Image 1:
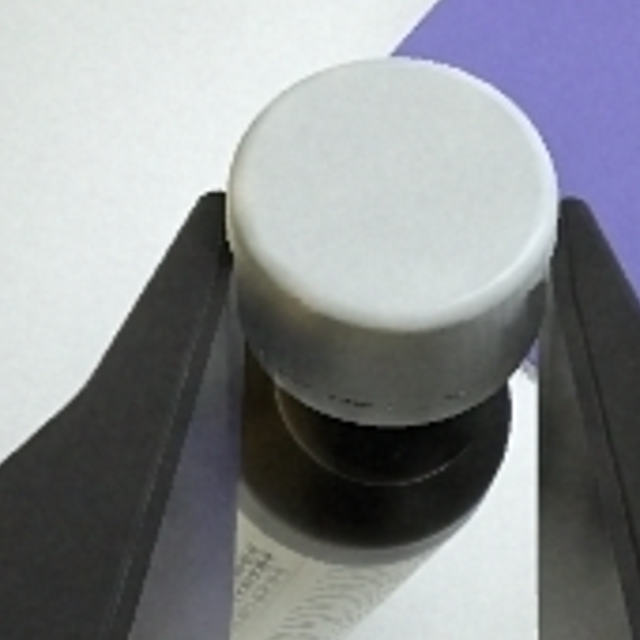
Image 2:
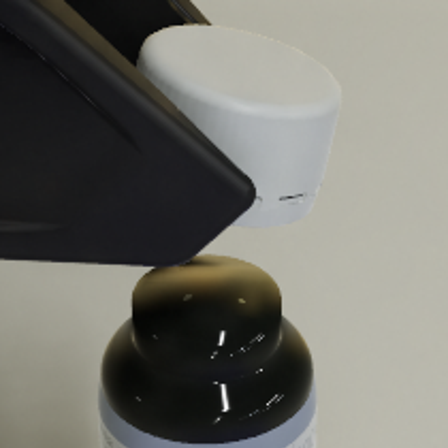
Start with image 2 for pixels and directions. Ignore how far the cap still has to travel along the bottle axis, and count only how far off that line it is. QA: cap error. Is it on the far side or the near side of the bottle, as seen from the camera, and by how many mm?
Far side, 3.2 mm

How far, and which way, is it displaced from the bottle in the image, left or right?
1.2 mm right

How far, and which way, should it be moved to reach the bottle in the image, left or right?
1.2 mm left

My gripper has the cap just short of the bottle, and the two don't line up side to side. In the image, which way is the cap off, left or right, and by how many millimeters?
Right, 1.2 mm

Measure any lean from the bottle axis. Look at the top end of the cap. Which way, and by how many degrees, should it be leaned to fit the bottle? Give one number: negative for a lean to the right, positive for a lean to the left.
+13°

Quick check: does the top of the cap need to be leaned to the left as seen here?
Yes.

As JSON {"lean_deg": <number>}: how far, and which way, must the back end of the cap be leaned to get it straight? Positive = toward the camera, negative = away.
{"lean_deg": 11}

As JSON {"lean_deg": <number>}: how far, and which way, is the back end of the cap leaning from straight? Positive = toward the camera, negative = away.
{"lean_deg": -11}
